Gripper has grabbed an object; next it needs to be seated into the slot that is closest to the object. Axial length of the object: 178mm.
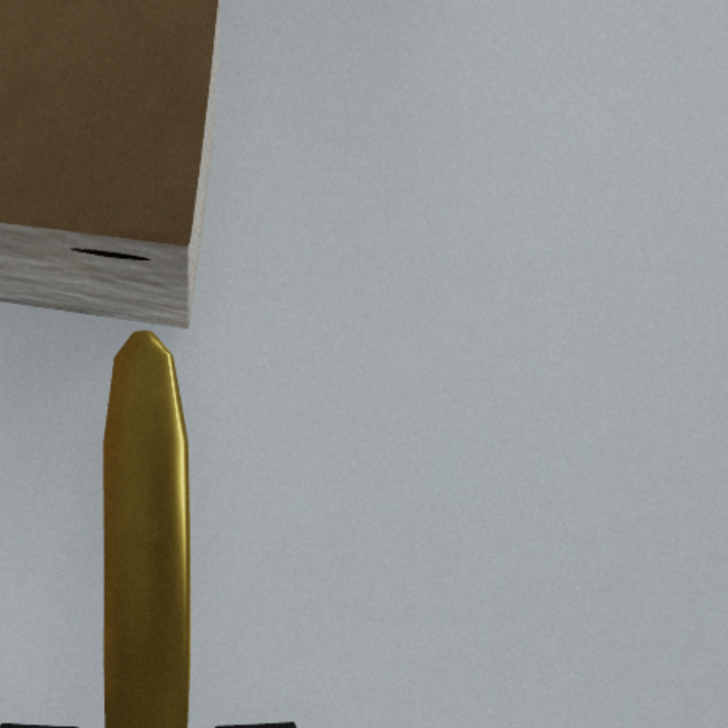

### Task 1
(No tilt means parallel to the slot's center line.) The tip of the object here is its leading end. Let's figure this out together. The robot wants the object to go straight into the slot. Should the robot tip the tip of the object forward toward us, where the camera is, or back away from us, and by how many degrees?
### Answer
Forward toward us, 2.2 degrees.

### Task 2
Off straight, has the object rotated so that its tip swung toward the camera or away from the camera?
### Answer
Away from the camera

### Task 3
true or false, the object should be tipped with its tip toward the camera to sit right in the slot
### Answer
true

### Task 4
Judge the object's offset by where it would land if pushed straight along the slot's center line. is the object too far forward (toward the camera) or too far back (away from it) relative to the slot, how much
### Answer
too far forward, 6 mm

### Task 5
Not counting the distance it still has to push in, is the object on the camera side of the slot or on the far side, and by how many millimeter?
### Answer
On the camera side, 6 mm.

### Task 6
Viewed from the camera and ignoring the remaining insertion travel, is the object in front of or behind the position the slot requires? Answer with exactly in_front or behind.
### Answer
in_front

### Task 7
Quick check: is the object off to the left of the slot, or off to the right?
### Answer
It's off to the right.

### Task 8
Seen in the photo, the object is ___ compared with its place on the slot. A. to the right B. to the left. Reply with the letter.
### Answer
A

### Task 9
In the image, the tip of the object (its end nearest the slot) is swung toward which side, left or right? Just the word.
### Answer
left

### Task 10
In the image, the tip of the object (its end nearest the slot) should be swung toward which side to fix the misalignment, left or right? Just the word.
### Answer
right

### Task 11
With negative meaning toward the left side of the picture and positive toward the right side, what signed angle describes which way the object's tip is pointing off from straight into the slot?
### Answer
-10.7°
